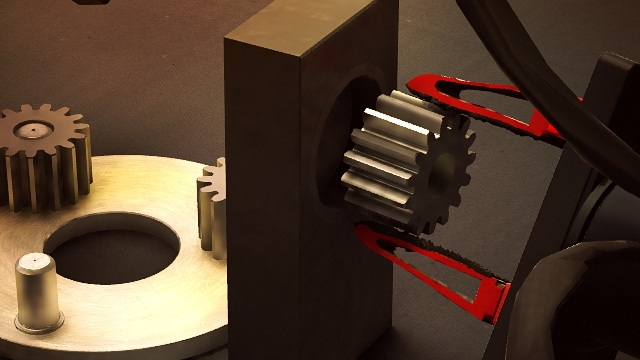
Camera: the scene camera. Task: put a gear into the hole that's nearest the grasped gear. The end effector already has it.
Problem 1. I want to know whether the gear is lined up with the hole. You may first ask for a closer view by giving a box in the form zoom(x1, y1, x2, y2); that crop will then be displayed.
zoom(220, 40, 500, 320)
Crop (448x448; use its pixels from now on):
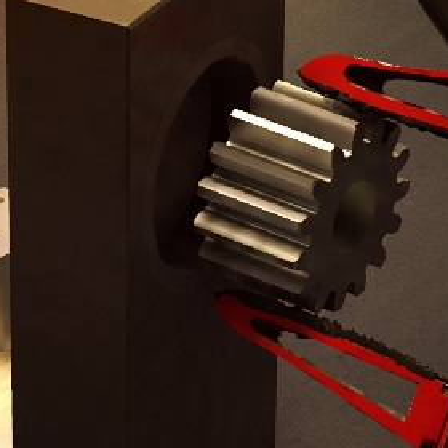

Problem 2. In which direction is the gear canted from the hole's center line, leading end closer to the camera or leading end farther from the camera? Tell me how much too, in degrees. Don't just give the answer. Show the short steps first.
If it were straight, the gear would be seen about 65° from end-on
It's seen about 61° from end-on
Its back end leans 65 - 61 = 4° closer to the camera, so its leading end points farther from the camera
Answer: 4° farther

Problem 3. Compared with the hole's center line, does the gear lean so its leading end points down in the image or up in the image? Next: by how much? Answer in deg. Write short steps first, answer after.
Leading end at (252, 178)
20 mm back along its center line: (332, 208)
If it were straight, that would be at (338, 201)
The difference has a component of 7.7 px down in the image
At about 4.92 px/mm, that's 7.7 / 4.92 = 1.6 mm
Its back end leans asin(1.6 / 20) = 5° that way, so its leading end points up in the image
Answer: 5° up

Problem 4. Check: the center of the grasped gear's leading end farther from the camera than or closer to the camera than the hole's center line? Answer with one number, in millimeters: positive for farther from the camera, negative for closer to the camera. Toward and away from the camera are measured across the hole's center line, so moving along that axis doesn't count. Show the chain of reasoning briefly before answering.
Leading end at (252, 178), hole at (209, 165)
Gap along the axis ≈ 10.5 mm
Pushed straight in, it lands at (207, 165)
Its miss has a component of 1.3 px closer to the camera
Scale that way ≈ 2.06 px/mm
Offset = 1.3 / 2.06 = 0.6 mm
Answer: -0.6

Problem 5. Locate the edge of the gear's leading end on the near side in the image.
(202, 163)

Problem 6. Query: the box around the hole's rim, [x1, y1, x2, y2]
[152, 55, 262, 273]

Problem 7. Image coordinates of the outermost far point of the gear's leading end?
(299, 191)

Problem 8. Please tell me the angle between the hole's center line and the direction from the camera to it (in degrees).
65

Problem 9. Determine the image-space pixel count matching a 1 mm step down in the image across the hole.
4.8

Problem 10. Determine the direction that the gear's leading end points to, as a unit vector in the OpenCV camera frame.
[-0.81, -0.31, 0.50]
